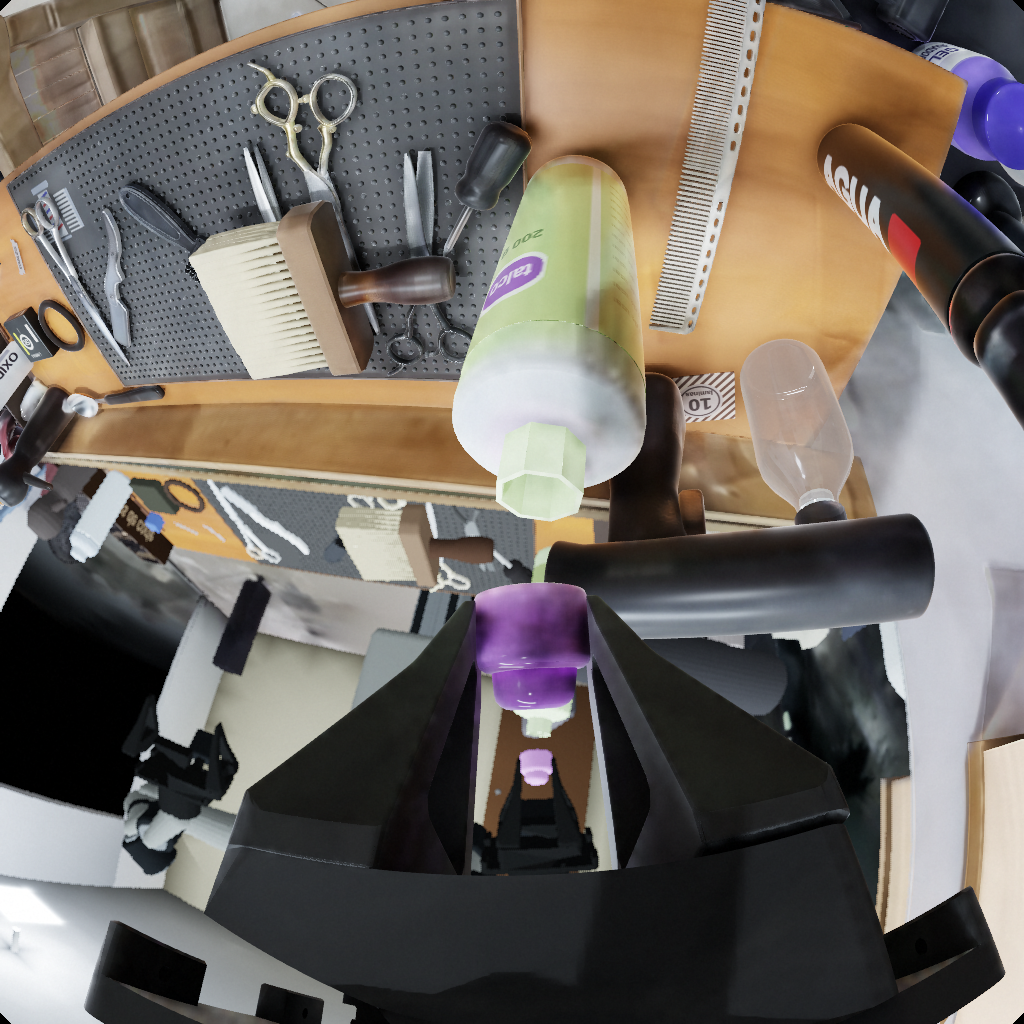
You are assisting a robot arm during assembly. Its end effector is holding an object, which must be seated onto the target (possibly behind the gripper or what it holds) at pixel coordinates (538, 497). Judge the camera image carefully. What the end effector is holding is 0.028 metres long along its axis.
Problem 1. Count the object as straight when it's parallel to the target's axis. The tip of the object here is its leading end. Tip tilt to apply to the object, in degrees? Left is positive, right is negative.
-11°
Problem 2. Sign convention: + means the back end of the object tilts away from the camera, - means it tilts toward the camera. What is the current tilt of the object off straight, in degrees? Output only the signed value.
+10
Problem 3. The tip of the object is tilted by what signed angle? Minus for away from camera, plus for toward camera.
+10°
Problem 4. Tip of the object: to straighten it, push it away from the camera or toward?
Away
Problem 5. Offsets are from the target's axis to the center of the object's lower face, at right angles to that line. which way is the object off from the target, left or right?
right
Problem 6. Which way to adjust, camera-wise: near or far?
Near.
